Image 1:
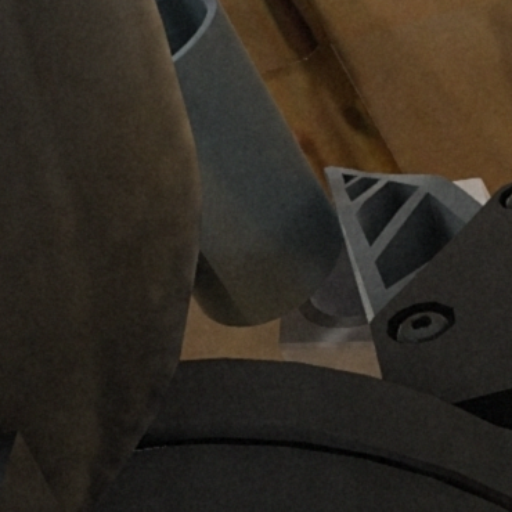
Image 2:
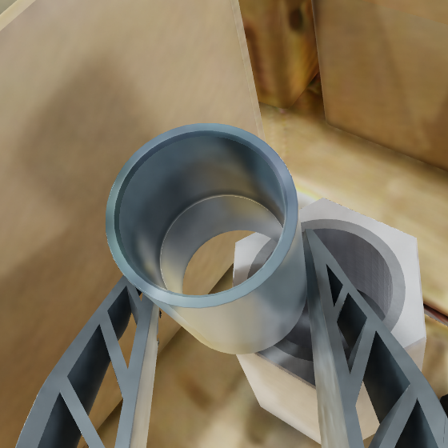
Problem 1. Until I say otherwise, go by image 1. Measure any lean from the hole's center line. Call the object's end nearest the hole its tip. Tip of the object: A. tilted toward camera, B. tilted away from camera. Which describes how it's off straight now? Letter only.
B

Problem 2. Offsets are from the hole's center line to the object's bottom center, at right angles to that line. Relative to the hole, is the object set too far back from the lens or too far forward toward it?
Too far forward toward the lens, 1.1 mm.

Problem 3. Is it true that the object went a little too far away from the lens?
No

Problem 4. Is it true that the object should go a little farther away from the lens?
Yes

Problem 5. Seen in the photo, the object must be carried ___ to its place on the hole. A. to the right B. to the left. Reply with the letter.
A
